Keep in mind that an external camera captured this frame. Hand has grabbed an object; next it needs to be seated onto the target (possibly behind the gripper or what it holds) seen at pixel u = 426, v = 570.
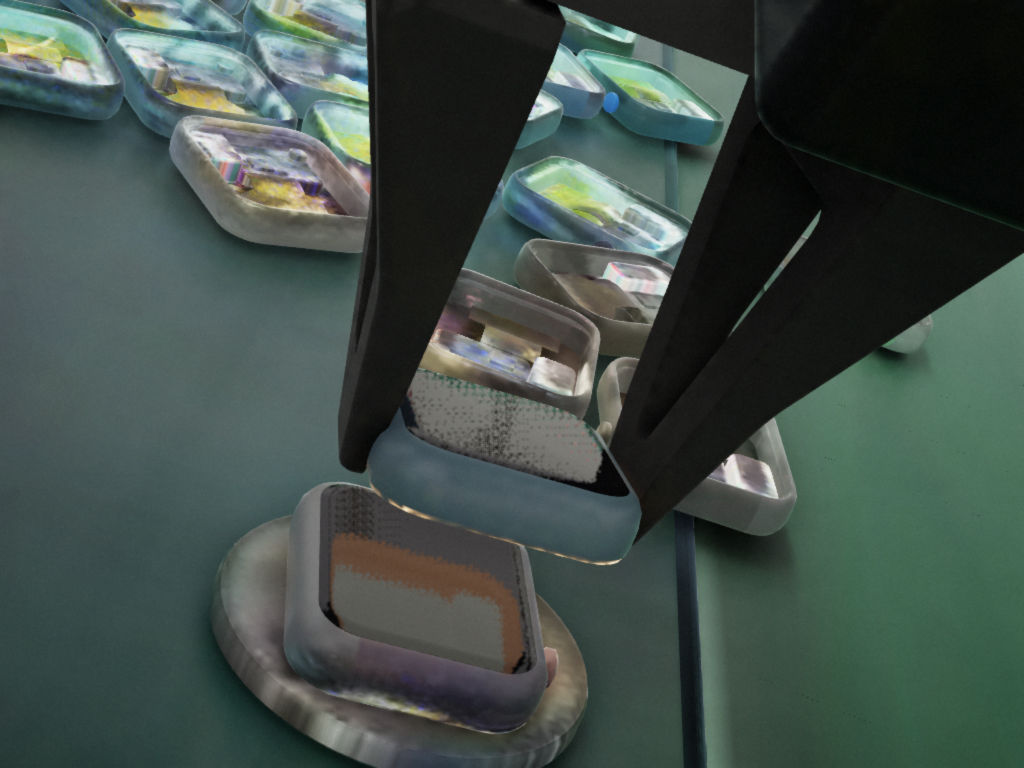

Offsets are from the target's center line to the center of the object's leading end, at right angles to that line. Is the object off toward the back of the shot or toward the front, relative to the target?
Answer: Toward the back
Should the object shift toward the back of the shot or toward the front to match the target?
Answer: Toward the front
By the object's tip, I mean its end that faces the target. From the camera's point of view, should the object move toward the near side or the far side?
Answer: Toward the near side.
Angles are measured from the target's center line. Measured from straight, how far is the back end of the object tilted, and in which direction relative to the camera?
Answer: 12°, away from the camera
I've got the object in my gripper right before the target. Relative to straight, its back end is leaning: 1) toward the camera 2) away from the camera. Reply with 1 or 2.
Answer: 2
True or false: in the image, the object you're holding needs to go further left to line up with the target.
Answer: True
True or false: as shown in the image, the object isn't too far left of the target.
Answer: True
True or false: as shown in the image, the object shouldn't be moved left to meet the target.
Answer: False
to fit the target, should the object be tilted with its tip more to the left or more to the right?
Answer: left
